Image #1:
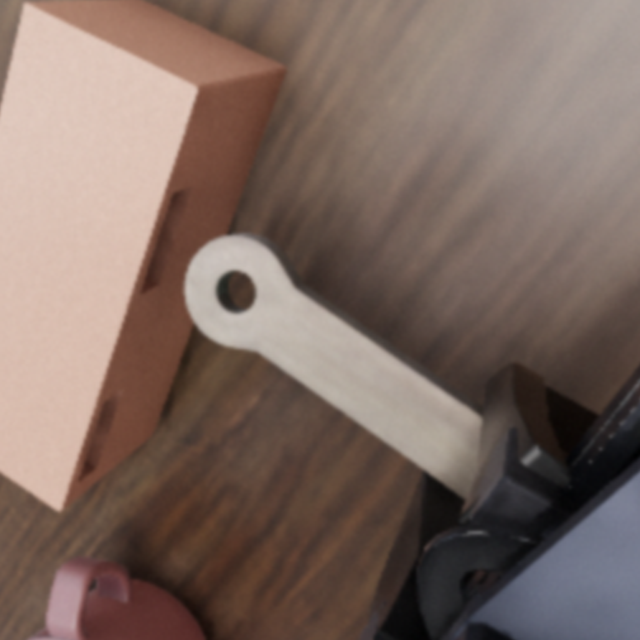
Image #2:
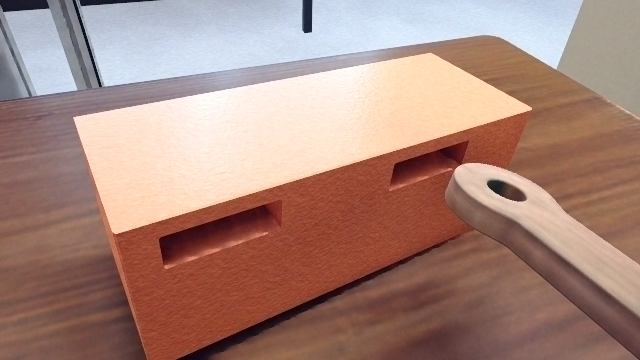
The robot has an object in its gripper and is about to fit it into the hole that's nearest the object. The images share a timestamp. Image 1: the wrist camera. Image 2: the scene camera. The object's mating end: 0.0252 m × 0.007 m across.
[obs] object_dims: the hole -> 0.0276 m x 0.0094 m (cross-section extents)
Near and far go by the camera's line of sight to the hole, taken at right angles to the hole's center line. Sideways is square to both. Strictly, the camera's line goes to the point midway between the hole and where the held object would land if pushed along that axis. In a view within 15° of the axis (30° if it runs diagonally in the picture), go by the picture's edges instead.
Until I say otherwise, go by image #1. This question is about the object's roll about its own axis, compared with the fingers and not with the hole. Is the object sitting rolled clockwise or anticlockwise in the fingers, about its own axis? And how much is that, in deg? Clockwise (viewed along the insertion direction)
12 degrees clockwise
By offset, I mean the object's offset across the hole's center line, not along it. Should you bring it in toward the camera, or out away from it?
Out away from it
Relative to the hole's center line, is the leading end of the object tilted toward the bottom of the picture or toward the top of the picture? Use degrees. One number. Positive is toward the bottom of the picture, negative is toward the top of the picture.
-6
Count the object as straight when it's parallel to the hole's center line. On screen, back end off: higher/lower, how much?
Lower, 6°
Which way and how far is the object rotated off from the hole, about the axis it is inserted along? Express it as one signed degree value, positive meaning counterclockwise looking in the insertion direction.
-11°
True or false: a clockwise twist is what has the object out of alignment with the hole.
True
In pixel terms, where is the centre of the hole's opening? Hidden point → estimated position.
[165, 241]
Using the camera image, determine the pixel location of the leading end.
[197, 259]
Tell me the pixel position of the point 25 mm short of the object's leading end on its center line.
[285, 321]
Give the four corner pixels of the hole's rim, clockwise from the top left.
[172, 193], [192, 185], [159, 284], [139, 295]
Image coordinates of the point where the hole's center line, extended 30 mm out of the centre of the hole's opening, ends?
[274, 301]
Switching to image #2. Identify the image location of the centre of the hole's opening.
[430, 165]
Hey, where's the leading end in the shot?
[464, 173]
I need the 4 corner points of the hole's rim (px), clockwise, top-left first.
[394, 163], [469, 139], [460, 166], [388, 191]
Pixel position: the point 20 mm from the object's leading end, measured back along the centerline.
[524, 219]
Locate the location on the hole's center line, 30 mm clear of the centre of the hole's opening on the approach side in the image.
[516, 233]
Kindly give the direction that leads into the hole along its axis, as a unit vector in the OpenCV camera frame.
[-0.52, -0.55, 0.65]
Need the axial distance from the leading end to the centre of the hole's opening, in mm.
10
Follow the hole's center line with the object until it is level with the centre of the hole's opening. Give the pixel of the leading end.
[437, 153]
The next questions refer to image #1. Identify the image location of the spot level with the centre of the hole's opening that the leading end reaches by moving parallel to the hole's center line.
[159, 239]
